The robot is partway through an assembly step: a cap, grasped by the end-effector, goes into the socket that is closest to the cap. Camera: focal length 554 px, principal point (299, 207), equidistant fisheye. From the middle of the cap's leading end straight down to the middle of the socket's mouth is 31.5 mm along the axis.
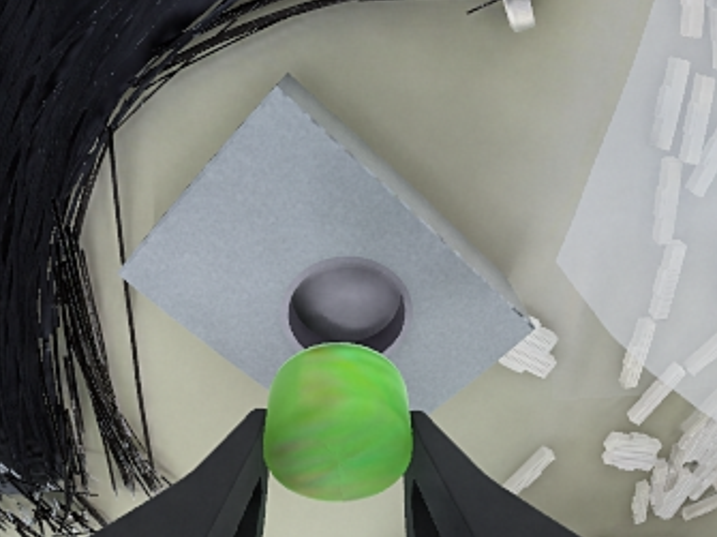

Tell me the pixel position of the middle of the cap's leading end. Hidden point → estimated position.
(337, 396)
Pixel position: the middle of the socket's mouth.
(346, 316)
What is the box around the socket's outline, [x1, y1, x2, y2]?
[288, 263, 405, 363]
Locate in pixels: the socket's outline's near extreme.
(346, 263)
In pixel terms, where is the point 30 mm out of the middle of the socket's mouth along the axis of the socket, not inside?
(348, 385)
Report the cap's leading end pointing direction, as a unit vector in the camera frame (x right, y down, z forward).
[0.06, -0.36, 0.93]
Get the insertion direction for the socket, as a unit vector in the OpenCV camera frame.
[0.06, -0.34, 0.94]
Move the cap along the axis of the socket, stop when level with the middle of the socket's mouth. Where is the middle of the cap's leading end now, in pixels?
(338, 322)
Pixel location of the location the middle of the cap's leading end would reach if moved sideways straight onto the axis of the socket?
(348, 389)
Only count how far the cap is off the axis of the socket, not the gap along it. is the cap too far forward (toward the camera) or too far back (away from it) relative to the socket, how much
too far back, 1.9 mm
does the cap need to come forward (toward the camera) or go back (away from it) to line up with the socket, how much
forward, 1.9 mm
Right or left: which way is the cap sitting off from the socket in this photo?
left
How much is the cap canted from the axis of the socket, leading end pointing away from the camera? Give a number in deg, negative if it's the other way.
-1
